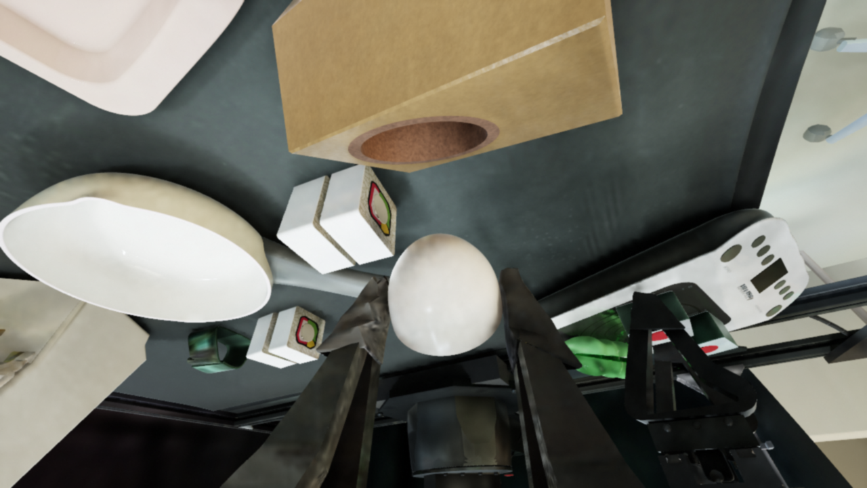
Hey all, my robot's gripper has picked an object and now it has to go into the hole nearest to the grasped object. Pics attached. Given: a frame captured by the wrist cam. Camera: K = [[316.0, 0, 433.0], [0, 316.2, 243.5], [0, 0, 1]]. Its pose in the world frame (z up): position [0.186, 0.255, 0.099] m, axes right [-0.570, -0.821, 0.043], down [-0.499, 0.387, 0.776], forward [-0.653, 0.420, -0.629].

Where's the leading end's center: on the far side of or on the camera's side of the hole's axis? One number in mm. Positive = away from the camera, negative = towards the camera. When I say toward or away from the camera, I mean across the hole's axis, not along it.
-1
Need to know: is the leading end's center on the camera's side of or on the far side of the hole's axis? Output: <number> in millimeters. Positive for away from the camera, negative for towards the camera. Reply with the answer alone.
-1
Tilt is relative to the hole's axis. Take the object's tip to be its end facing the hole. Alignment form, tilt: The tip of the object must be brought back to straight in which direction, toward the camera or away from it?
The tip must be brought back 31° away from the camera.
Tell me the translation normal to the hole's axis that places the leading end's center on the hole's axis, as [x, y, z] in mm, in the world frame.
[-0.7, -0.3, -0.4]
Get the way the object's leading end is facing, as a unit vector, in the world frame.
[0.85, -0.42, -0.32]
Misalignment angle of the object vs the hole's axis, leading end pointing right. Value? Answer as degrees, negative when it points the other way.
-3
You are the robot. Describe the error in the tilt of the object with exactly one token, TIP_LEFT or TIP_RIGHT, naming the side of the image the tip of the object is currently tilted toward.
TIP_LEFT
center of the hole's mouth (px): [424, 145]
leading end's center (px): [433, 240]
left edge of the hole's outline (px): [362, 153]
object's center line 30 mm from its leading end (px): [446, 311]
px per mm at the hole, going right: 3.3
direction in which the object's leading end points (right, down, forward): [-0.15, -0.83, -0.53]
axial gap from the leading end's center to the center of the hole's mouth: 29 mm
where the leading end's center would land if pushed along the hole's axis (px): [422, 145]
